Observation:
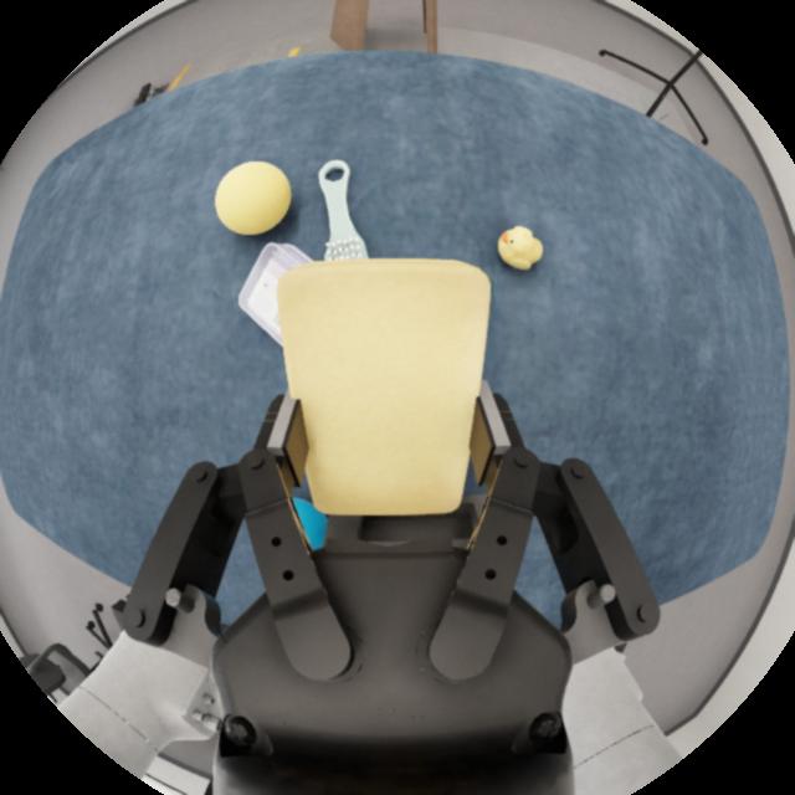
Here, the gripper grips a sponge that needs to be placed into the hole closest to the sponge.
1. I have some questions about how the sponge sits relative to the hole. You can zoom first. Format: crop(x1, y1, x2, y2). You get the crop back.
crop(150, 240, 590, 680)
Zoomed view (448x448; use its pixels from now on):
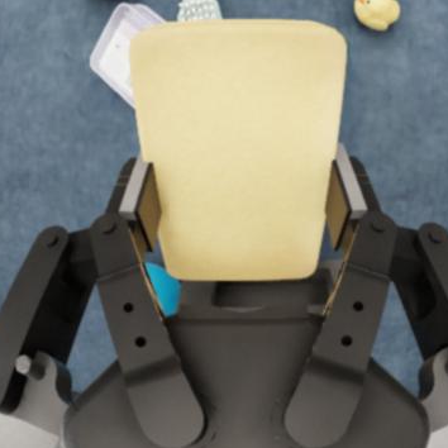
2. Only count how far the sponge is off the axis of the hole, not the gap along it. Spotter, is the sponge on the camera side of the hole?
Yes
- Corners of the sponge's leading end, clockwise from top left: (182, 242), (300, 241), (308, 279), (174, 281)
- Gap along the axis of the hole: 30.3 mm
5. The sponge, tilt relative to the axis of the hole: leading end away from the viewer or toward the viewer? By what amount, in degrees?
3 deg away
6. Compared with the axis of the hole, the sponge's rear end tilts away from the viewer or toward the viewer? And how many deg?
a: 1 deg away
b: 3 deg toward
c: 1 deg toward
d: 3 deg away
b
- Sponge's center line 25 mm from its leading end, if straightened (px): (240, 221)
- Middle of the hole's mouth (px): (273, 287)
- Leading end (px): (241, 261)
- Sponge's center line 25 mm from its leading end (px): (240, 223)
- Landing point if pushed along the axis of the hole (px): (242, 299)
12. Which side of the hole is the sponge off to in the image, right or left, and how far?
Left, 17.7 mm
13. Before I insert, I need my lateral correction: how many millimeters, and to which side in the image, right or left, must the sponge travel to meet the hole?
17.7 mm, right
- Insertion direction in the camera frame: [0.00, 0.90, 0.43]
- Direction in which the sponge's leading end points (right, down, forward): [0.00, 0.88, 0.48]
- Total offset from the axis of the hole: 20.3 mm
